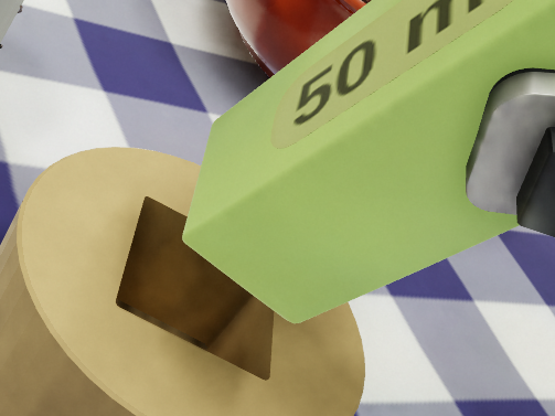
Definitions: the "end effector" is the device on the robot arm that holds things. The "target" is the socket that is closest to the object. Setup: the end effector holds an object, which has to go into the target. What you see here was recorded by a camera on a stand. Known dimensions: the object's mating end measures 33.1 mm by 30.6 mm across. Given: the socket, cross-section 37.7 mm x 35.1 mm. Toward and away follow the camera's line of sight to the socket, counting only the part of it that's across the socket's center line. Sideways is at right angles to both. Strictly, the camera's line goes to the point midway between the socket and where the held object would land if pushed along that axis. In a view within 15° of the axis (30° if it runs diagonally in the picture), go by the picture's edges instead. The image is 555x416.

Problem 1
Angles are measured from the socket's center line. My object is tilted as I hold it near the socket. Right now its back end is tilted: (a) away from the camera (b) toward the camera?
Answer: b
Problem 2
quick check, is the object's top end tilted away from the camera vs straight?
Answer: no
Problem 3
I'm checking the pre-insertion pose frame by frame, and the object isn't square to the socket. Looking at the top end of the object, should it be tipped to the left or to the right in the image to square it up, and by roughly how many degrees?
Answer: To the left, about 18°
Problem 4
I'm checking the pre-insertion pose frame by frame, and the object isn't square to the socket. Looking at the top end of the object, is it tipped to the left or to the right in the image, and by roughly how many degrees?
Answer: To the right, about 18°
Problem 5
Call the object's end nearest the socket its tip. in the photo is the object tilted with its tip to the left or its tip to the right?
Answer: left
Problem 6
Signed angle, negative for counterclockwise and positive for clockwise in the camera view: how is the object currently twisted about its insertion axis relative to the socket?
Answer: -3°
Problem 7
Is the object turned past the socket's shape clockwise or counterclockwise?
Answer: counterclockwise
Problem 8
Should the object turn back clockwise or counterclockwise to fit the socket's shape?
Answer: clockwise
